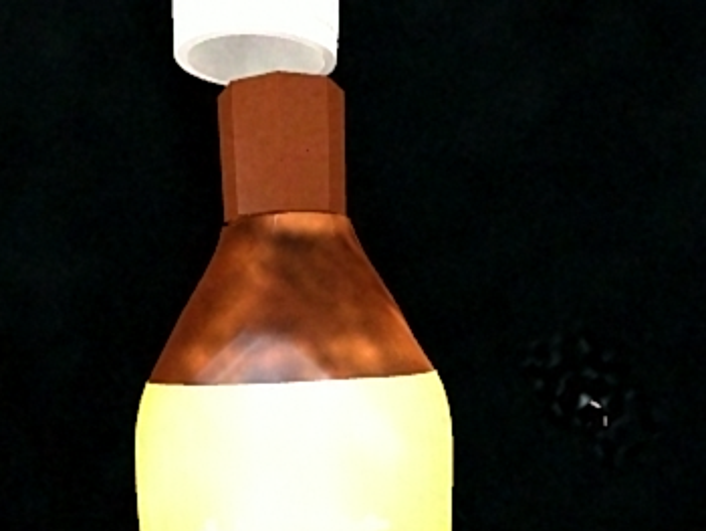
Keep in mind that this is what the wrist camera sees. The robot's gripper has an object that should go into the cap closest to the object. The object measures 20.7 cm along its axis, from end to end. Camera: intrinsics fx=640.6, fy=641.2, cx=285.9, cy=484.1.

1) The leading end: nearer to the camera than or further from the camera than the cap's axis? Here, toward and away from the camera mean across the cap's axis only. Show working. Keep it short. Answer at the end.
Leading end at [280, 94], cap at [255, 62]
Gap along the axis ≈ 4.5 mm
Pushed straight in, it lands at [280, 66]
Its miss has a component of 3.7 px further from the camera
Scale that way ≈ 2.01 px/mm
Offset = 3.7 / 2.01 = 1.8 mm
=> Further
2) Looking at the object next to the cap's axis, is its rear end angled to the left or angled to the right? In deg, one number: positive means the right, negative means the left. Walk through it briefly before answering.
Leading end at [280, 94]
50 mm back along its center line: [291, 367]
If it were straight, that would be at [275, 367]
The difference has a component of 14.9 px to the right
At about 4.87 px/mm, that's 14.9 / 4.87 = 3.1 mm
Its rear end leans asin(3.1 / 50) = 4° that way, so its leading end points to the left
=> 4
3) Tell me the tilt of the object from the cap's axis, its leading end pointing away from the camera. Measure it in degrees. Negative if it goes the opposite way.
1
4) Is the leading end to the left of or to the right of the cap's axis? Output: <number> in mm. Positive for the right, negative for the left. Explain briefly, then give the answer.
Leading end at [280, 94], cap at [255, 62]
Gap along the axis ≈ 4.5 mm
Pushed straight in, it lands at [280, 66]
Its miss has a component of 25.2 px to the right
Scale that way ≈ 5.5 px/mm
Offset = 25.2 / 5.5 = 4.6 mm
=> 4.6
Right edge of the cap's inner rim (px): [324, 64]
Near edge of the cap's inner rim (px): [254, 33]
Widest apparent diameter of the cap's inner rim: 138 px
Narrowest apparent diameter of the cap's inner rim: 50 px
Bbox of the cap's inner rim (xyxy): [186, 34, 323, 85]
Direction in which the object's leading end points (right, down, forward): [-0.04, -0.97, -0.25]
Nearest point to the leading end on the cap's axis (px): [255, 90]
